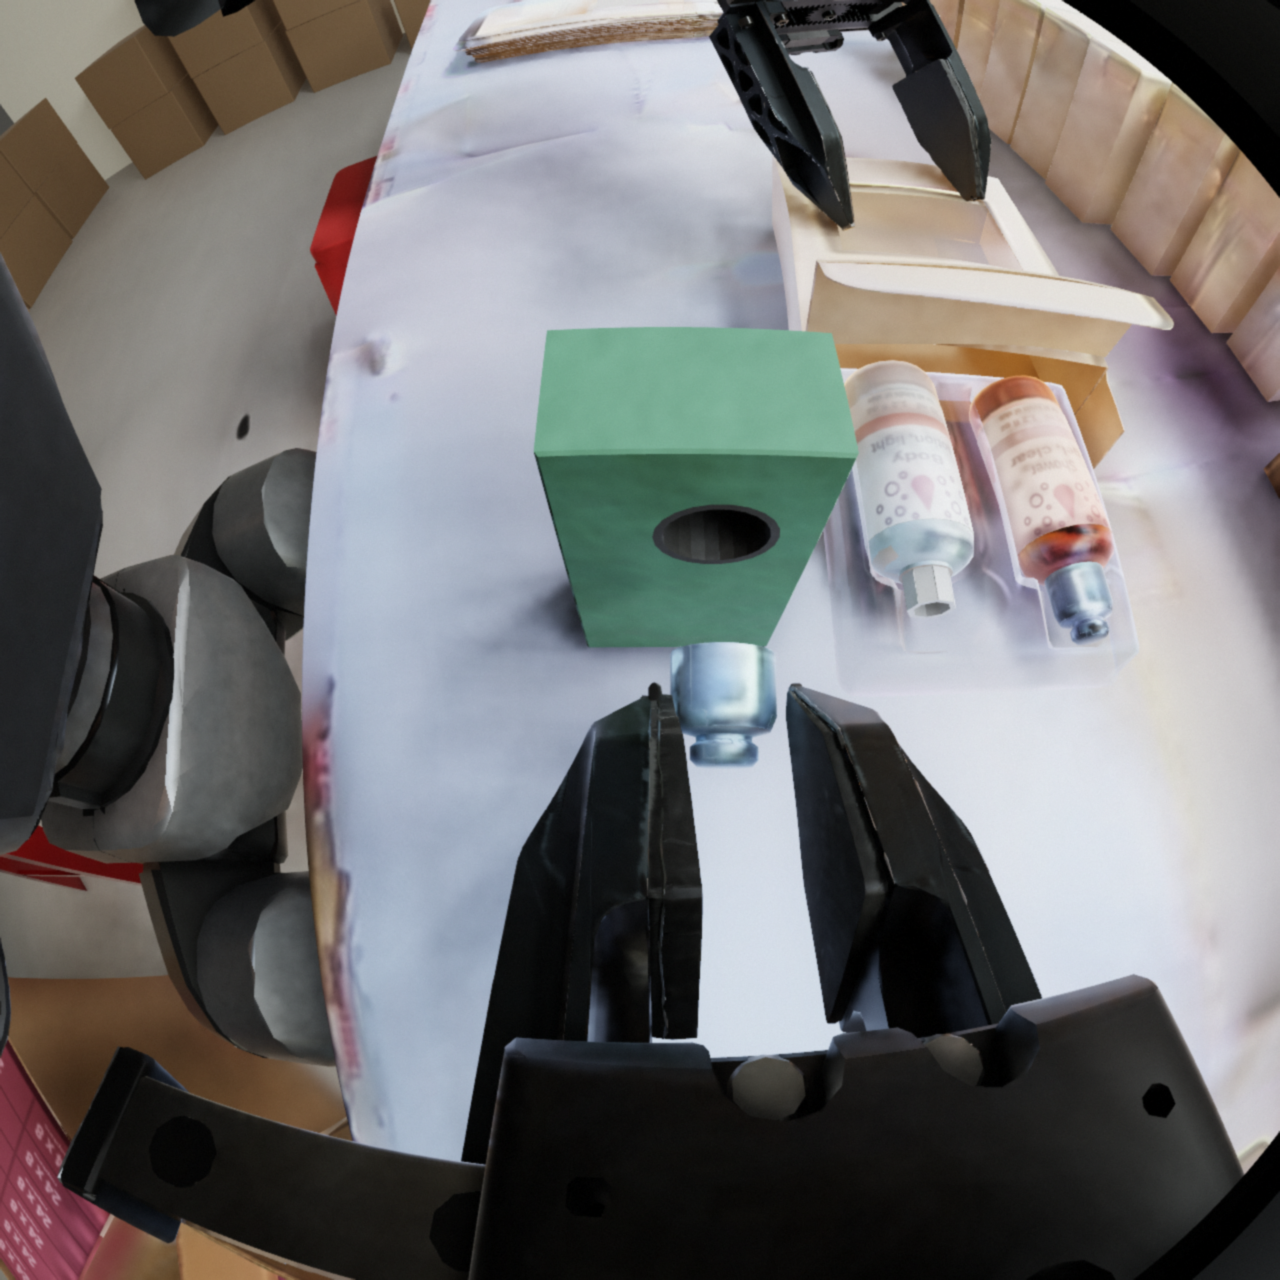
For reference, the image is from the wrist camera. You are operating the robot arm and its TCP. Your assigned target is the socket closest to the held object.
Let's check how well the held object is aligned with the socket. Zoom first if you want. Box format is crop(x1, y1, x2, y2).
crop(490, 390, 940, 840)
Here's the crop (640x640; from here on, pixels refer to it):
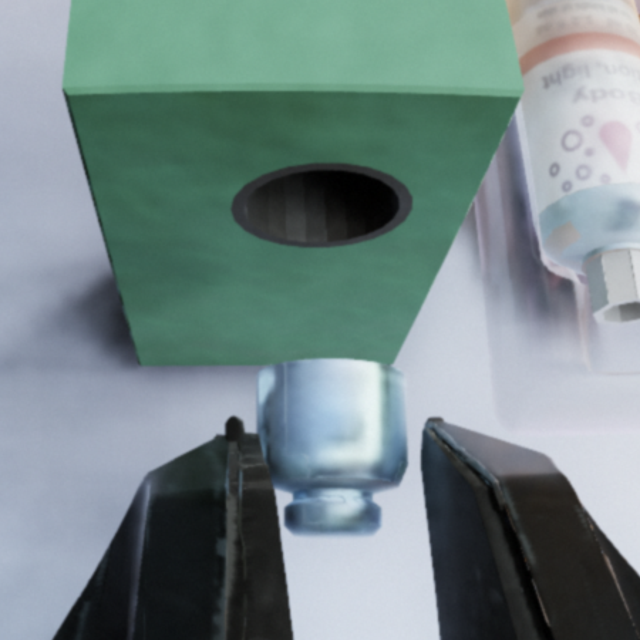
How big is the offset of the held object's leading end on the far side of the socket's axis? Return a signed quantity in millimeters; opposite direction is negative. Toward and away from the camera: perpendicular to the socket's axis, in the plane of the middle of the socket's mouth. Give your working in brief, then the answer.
Leading end at (331, 375), socket at (322, 208)
Gap along the axis ≈ 20.8 mm
Pushed straight in, it lands at (323, 215)
Its miss has a component of 6.9 px farther from the camera
Scale that way ≈ 3.81 px/mm
Offset = 6.9 / 3.81 = 1.8 mm
Answer: 1.8
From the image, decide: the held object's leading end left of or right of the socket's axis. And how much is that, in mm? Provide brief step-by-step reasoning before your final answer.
Leading end at (331, 375), socket at (322, 208)
Gap along the axis ≈ 20.8 mm
Pushed straight in, it lands at (323, 215)
Its miss has a component of 0.4 px right
Scale that way ≈ 8.13 px/mm
Offset = 0.4 / 8.13 = 0.0 mm
Answer: 0.0 mm
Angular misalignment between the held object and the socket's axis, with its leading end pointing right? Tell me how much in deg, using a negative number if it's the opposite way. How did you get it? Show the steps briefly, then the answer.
Leading end at (331, 375)
10 mm back along its center line: (332, 461)
If it were straight, that would be at (334, 460)
The difference has a component of 2.0 px left
At about 8.86 px/mm, that's 2.0 / 8.86 = 0.2 mm
Its rear end leans asin(0.2 / 10) = 1° that way, so its leading end points right
Answer: 1
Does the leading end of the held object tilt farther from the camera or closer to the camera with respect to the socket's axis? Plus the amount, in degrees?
4° closer
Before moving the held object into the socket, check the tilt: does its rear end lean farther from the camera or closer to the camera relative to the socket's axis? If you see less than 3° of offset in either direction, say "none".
Farther
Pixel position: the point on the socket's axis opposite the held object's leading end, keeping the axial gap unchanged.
(330, 371)
